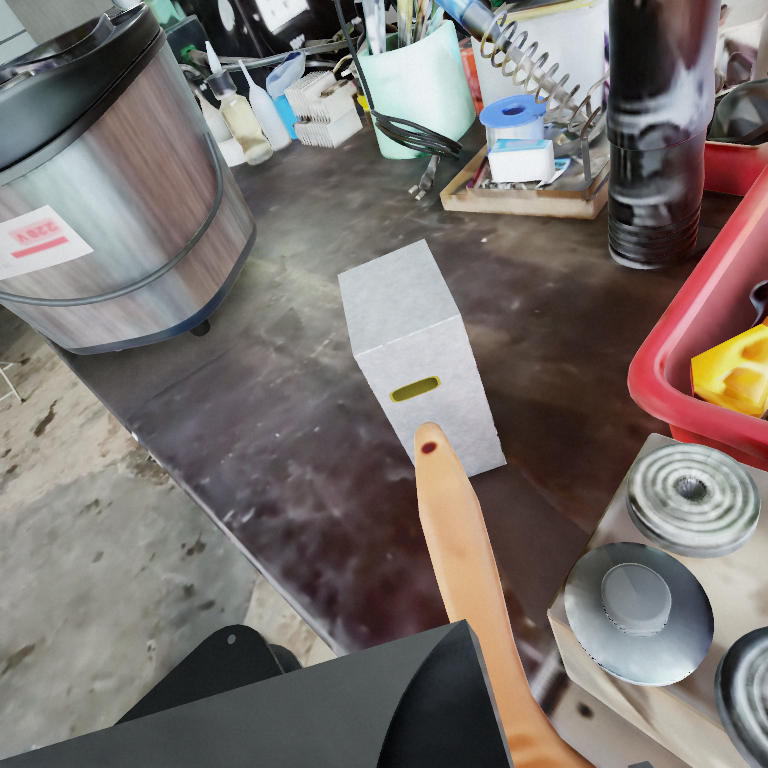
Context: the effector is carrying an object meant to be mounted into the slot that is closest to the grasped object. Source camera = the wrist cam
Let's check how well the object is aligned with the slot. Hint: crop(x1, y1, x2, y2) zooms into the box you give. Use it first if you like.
crop(280, 350, 560, 630)
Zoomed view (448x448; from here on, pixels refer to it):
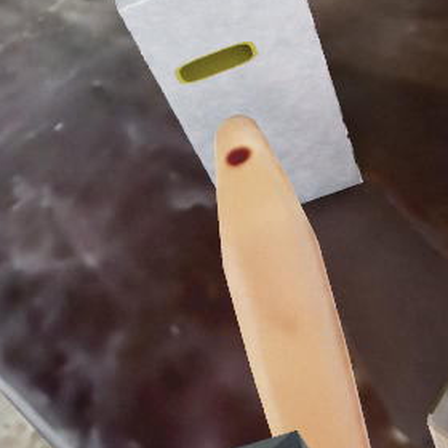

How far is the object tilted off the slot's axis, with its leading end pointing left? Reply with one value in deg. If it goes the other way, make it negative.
-1

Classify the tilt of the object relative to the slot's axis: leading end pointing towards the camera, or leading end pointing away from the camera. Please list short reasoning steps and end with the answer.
If it were straight, the object would be seen about 50° from end-on
It's seen about 42° from end-on
Its rear end leans 50 - 42 = 8° towards the camera, so its leading end points away from the camera
Answer: Away

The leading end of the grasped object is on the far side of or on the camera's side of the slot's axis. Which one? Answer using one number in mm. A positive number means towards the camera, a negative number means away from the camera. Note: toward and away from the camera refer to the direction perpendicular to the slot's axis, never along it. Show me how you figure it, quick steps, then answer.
Leading end at (233, 120), slot at (216, 63)
Gap along the axis ≈ 18.9 mm
Pushed straight in, it lands at (218, 70)
Its miss has a component of 7.3 px away from the camera
Scale that way ≈ 2.49 px/mm
Offset = 7.3 / 2.49 = 2.9 mm
Answer: -2.9

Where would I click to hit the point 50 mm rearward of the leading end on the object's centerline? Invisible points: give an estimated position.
(275, 273)

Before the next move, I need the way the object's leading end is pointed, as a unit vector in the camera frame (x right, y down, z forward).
[-0.11, -0.58, 0.80]

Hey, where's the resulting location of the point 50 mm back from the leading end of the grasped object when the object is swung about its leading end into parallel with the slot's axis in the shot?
(286, 290)
